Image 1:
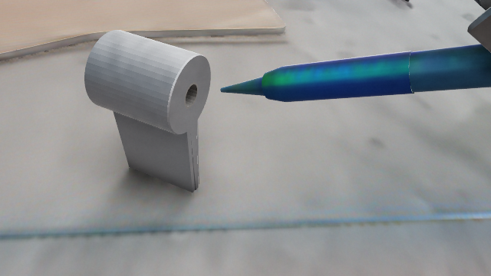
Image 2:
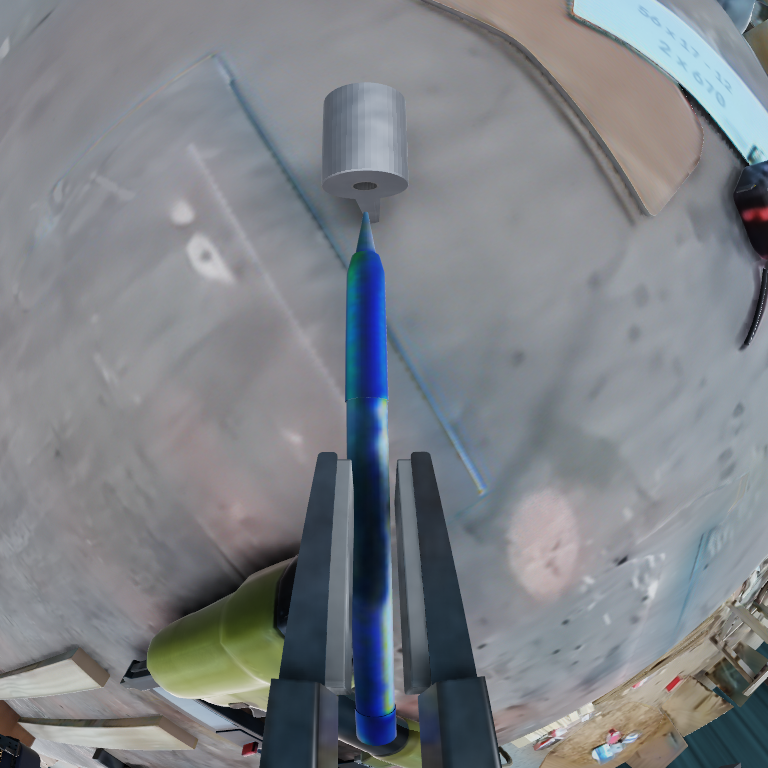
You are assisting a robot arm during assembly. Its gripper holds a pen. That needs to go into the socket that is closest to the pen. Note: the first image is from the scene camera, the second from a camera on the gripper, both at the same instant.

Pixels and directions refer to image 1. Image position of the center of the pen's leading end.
(221, 90)
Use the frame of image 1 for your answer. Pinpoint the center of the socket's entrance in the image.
(191, 95)
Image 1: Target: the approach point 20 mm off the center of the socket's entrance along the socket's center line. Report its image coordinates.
(240, 112)
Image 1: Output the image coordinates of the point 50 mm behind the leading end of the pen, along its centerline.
(365, 76)
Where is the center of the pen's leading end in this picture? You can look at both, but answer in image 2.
(365, 213)
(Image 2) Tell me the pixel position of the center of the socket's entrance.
(365, 186)
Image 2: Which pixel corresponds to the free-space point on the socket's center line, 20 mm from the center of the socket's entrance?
(365, 239)
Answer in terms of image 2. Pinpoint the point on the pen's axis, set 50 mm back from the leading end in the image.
(366, 355)
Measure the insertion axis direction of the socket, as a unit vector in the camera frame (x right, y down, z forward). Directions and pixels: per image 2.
[-0.02, -0.98, -0.17]
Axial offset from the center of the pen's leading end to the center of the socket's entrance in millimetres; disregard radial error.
12.2 mm
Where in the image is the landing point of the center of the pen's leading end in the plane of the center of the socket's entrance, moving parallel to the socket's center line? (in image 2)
(365, 179)
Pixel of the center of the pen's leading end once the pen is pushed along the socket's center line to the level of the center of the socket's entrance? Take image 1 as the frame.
(191, 80)
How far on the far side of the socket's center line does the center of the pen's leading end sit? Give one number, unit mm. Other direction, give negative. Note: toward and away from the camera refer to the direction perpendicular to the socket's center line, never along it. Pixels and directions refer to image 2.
-6.5
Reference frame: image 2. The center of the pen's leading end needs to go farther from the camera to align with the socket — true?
yes
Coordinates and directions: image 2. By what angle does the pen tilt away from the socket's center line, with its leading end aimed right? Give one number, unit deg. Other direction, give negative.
1
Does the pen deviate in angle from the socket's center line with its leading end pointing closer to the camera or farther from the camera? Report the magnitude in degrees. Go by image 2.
farther, 24 degrees
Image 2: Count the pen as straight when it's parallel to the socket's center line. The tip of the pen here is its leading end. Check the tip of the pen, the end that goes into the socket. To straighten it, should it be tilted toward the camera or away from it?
Toward the camera
